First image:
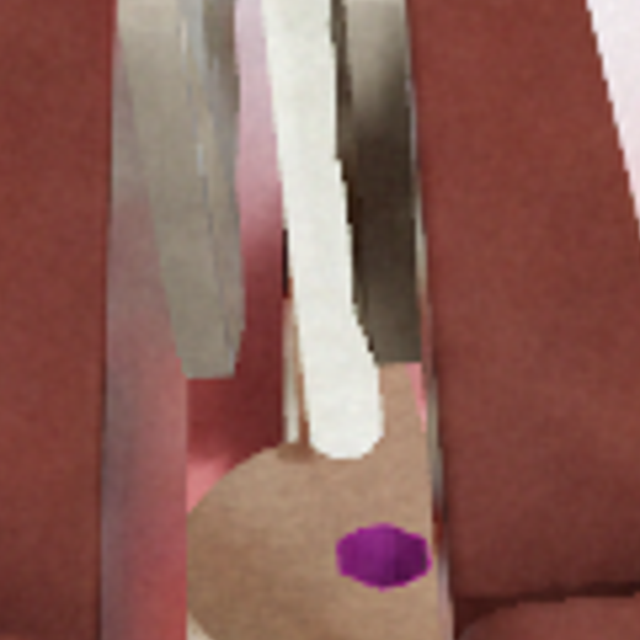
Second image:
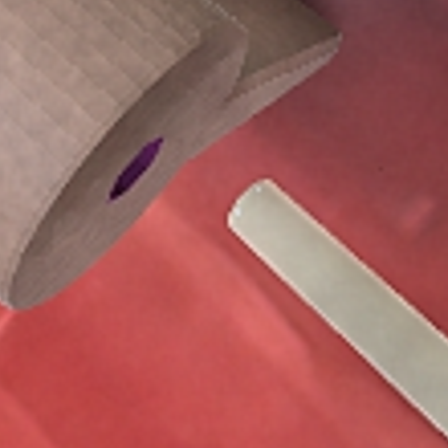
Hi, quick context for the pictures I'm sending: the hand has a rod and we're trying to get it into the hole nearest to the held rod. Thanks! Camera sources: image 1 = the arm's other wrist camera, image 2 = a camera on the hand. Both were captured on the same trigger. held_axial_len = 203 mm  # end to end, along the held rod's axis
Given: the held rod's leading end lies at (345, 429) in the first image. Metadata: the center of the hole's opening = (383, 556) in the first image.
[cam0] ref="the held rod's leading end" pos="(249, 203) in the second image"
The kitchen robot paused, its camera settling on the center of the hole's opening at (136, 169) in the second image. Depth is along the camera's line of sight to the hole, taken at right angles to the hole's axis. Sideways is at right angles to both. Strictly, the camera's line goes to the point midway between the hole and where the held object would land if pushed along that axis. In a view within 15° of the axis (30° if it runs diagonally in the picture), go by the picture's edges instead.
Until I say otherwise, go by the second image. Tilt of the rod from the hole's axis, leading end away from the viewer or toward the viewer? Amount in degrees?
Away, 15°
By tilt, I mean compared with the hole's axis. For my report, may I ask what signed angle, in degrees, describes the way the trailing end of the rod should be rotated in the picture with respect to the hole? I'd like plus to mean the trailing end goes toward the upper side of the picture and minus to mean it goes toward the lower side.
+3°
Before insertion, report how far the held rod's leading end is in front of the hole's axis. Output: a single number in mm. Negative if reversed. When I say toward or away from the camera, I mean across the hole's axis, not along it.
-2.0
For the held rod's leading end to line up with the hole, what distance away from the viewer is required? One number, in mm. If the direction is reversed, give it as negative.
-2.0
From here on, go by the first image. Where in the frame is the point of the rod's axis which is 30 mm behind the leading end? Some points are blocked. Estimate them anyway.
(317, 123)
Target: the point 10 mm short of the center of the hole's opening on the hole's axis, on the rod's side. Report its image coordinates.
(385, 444)
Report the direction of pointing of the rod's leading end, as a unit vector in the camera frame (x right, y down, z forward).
[0.09, 0.73, 0.68]
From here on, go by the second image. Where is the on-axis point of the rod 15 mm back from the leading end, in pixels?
(393, 336)
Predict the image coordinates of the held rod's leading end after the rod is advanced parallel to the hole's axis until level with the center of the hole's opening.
(170, 136)
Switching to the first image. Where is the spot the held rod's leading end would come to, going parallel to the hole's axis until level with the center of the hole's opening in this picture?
(344, 524)
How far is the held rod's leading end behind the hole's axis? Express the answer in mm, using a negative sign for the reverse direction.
3.4
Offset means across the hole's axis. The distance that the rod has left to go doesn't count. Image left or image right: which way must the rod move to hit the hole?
Image right
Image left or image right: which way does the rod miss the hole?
Image left
